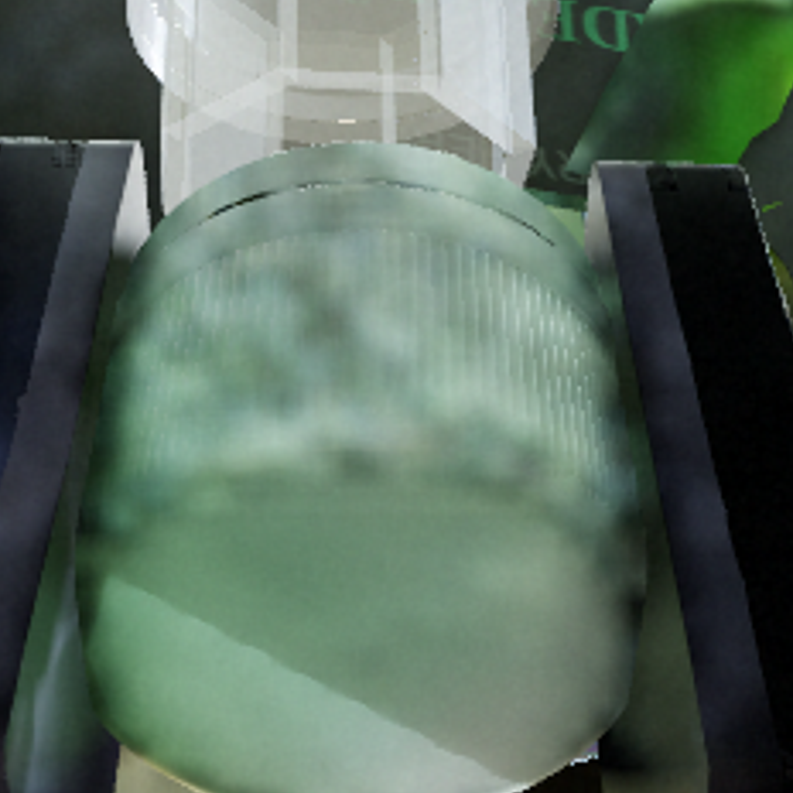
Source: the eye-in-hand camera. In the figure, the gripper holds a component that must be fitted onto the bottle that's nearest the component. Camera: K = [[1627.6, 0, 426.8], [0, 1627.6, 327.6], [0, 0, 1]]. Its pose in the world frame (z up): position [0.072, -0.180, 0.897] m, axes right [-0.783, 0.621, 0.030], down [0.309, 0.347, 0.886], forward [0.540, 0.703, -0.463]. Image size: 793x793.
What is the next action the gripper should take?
Tilt the component's rear end 24 deg away from the camera, pivoting on its leading end. Then slide it straight on.
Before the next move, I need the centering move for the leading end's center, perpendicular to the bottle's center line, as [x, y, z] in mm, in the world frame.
[0.4, -0.8, 0.0]
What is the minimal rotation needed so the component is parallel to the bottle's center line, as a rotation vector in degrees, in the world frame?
[-19, 15, 0]
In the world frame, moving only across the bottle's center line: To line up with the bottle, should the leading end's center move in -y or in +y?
-y
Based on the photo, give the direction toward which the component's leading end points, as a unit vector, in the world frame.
[0.25, 0.32, -0.92]
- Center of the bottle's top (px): [344, 181]
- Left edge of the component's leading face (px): [115, 348]
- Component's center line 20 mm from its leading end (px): [360, 656]
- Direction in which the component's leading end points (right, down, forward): [-0.03, -0.62, 0.78]
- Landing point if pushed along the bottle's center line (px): [360, 184]
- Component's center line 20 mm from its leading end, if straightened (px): [368, 743]
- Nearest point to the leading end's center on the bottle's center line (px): [346, 345]
